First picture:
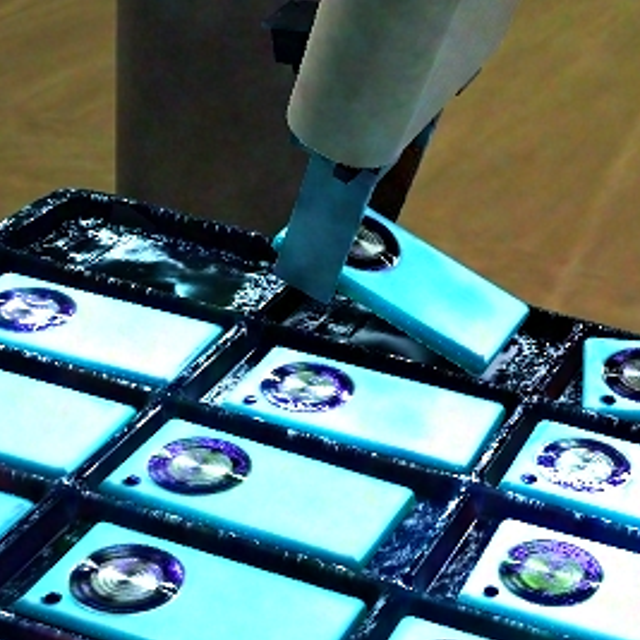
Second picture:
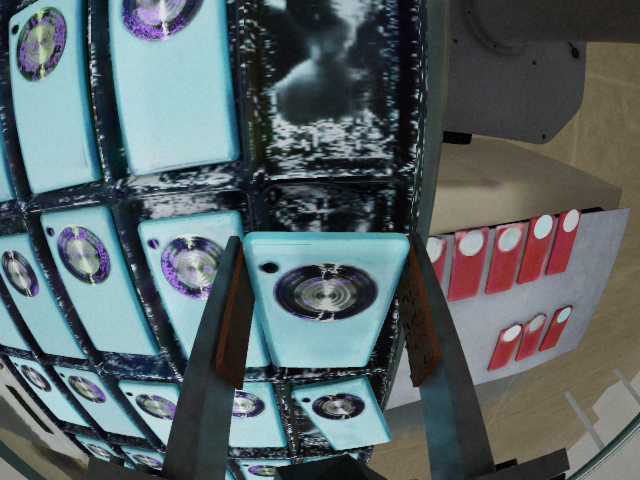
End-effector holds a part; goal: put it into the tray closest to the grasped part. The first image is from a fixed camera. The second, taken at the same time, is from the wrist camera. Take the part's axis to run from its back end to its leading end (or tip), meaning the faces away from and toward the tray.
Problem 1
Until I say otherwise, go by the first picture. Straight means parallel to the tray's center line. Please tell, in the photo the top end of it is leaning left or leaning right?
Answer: right
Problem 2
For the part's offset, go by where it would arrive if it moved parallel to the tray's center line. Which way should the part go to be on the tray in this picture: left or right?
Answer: right
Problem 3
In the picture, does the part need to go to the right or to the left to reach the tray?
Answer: It needs to go to the right.
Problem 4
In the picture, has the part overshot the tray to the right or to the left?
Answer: It has overshot to the left.
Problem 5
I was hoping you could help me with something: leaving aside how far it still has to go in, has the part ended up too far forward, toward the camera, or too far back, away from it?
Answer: forward
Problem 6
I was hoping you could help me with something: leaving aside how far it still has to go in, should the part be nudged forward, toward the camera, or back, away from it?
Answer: back
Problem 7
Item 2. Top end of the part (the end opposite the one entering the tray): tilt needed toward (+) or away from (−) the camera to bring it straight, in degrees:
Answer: -11.0°
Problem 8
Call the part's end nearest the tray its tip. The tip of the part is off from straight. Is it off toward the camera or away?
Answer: away
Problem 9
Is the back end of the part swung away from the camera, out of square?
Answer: No
